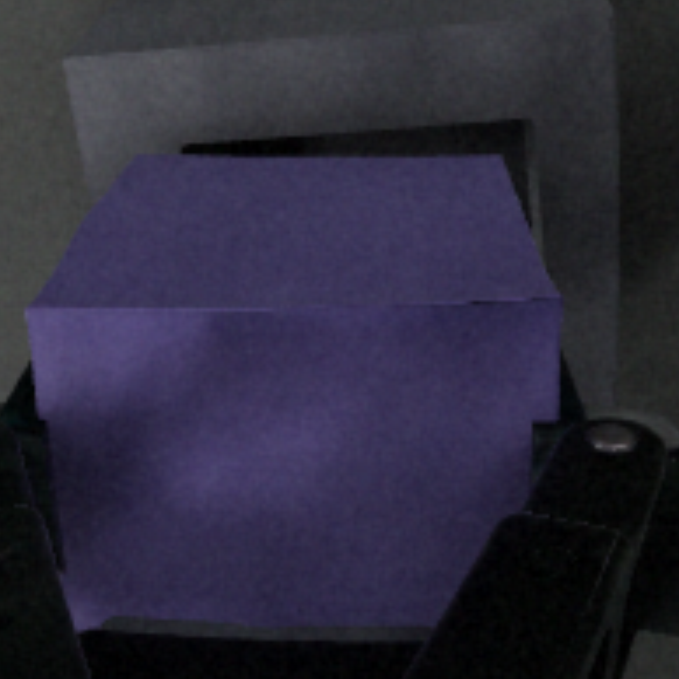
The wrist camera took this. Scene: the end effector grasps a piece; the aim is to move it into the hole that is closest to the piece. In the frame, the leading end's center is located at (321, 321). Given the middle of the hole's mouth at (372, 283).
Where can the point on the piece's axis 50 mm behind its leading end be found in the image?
(301, 474)
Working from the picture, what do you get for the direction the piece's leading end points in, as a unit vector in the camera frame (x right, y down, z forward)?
[0.05, -0.17, 0.98]
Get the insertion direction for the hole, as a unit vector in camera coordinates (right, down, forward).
[0.08, -0.32, 0.94]
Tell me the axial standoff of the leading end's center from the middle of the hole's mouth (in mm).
18 mm
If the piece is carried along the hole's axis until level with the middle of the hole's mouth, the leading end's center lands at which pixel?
(329, 269)
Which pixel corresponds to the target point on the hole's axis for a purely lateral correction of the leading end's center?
(368, 336)
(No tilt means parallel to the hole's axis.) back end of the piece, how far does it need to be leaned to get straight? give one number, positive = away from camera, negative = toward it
+8.9°
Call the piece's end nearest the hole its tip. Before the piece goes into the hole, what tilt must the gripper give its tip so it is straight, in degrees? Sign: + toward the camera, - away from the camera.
+8.9°
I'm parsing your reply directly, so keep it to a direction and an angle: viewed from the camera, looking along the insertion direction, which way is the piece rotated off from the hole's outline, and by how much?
clockwise 5.3°
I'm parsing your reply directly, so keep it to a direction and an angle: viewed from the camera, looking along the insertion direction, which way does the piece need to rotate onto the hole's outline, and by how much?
counterclockwise 5.3°
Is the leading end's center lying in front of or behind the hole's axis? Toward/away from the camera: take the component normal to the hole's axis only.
In front
